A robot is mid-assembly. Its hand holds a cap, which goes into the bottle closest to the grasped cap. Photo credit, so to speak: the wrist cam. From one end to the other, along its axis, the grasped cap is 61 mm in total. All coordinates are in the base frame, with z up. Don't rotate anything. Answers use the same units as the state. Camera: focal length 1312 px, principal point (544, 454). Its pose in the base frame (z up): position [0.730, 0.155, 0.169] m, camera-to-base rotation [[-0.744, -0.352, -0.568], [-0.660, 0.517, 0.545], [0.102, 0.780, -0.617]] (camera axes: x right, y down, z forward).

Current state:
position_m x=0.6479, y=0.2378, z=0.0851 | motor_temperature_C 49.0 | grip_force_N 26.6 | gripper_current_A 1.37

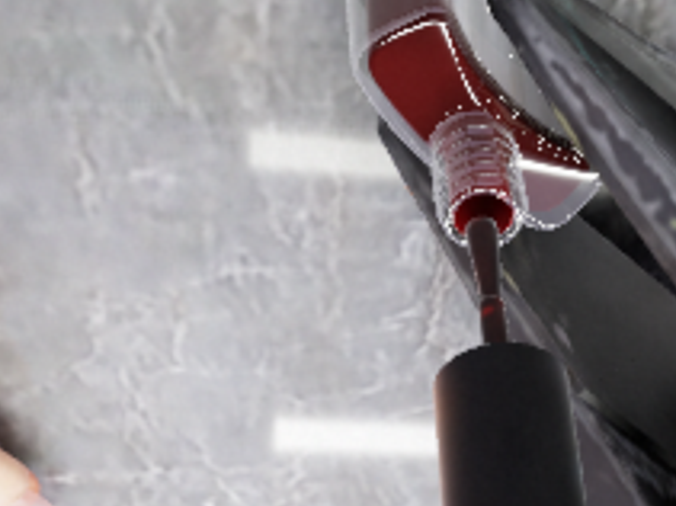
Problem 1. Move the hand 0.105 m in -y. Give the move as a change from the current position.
x=0.0000, y=-0.1050, z=0.0000
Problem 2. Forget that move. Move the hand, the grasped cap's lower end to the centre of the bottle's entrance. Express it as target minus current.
x=-0.0036, y=0.0032, z=-0.0067
